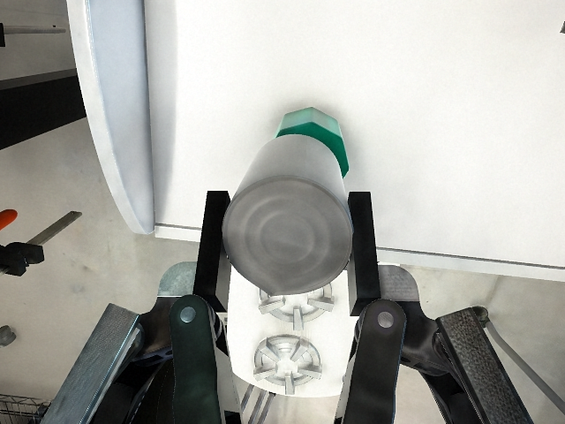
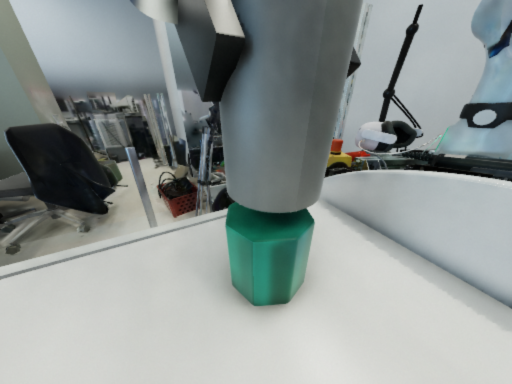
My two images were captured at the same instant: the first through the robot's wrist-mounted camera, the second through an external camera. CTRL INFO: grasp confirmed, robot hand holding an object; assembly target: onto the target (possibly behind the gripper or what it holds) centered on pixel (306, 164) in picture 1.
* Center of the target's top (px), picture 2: (268, 211)
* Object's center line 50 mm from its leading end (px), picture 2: (280, 56)
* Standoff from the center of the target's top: 8.9 mm
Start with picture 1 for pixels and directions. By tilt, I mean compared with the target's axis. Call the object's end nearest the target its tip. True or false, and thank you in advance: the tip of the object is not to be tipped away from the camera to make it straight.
True
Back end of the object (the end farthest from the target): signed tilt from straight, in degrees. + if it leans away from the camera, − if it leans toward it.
-2°
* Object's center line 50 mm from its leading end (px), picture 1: (288, 224)
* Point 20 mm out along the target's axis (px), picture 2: (269, 170)
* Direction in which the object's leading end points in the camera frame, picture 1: [0.07, -0.39, 0.92]
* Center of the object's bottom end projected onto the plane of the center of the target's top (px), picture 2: (271, 204)
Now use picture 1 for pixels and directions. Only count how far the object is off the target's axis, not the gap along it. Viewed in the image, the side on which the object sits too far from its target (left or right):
Left
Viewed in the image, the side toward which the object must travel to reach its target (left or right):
Right
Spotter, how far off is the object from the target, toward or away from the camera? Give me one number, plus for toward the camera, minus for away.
-4.7 mm
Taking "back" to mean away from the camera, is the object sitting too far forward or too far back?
too far back
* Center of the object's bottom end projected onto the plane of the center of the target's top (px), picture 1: (295, 173)
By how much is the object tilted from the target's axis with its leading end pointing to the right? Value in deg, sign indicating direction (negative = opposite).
0
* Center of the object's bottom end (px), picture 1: (294, 179)
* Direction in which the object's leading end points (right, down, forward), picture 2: [-0.01, 0.88, 0.47]
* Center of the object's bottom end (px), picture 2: (272, 188)
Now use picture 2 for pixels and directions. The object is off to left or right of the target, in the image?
Right
